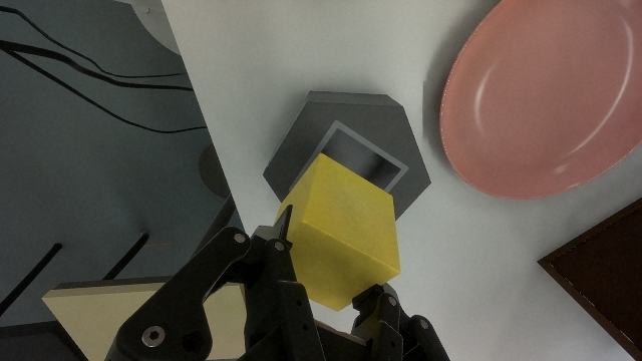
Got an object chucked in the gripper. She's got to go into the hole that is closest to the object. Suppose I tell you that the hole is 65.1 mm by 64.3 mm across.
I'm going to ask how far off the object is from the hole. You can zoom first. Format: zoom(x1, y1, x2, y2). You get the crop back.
zoom(190, 40, 440, 290)
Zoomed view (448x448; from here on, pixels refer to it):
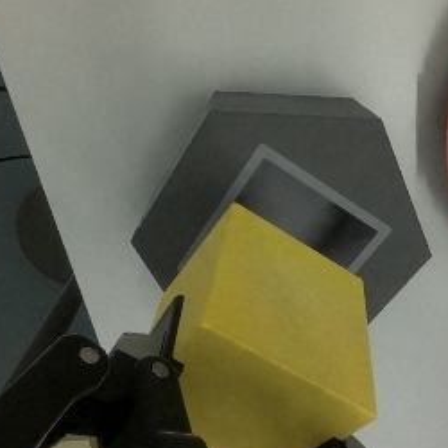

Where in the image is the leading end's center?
(257, 287)

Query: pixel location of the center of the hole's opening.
(282, 249)

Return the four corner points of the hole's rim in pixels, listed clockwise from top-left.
(264, 157), (378, 231), (297, 327), (189, 266)

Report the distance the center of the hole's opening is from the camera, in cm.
23.0 cm

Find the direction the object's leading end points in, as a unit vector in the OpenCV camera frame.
[0.14, -0.61, 0.78]

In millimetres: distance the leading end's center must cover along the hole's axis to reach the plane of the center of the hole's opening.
36.0 mm

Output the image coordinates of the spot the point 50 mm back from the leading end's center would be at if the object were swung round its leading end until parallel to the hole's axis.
(264, 368)

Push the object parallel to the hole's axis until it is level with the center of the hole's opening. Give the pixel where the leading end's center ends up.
(254, 248)

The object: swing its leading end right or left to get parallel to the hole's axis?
left

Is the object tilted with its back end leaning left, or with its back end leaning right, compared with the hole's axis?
left

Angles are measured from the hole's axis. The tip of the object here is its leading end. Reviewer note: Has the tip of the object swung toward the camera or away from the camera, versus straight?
The tip has swung 10° toward the camera.

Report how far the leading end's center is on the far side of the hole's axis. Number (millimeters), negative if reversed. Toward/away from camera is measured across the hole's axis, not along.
-2.6

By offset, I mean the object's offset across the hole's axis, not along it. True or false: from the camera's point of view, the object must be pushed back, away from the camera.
True
